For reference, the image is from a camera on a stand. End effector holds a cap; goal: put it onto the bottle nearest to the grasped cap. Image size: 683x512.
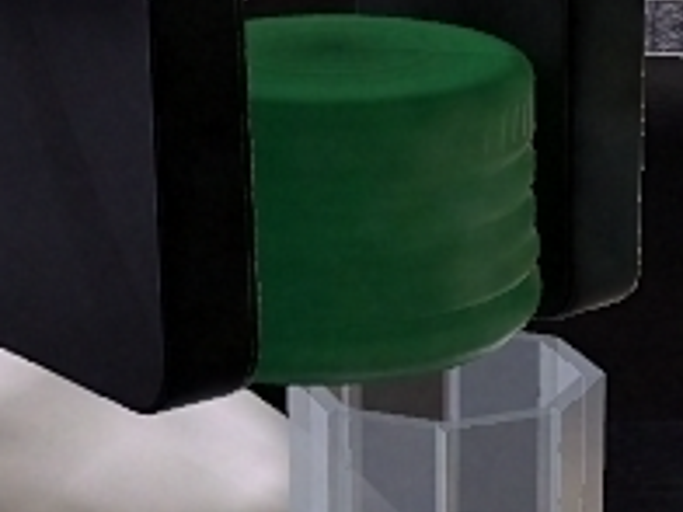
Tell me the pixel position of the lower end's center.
(337, 326)

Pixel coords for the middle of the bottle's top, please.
(447, 374)

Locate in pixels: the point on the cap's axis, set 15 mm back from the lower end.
(332, 99)

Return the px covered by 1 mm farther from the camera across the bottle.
5.3

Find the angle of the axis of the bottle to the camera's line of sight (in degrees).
70 degrees

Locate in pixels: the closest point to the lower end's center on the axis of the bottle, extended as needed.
(447, 315)

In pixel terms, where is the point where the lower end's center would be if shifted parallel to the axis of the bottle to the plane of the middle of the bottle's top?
(338, 385)

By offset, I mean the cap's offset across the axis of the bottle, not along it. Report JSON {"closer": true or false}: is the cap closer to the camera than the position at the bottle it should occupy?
{"closer": true}

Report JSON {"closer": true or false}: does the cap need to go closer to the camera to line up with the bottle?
{"closer": false}

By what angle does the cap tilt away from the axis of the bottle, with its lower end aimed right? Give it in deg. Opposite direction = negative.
1

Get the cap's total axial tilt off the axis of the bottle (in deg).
1 degree
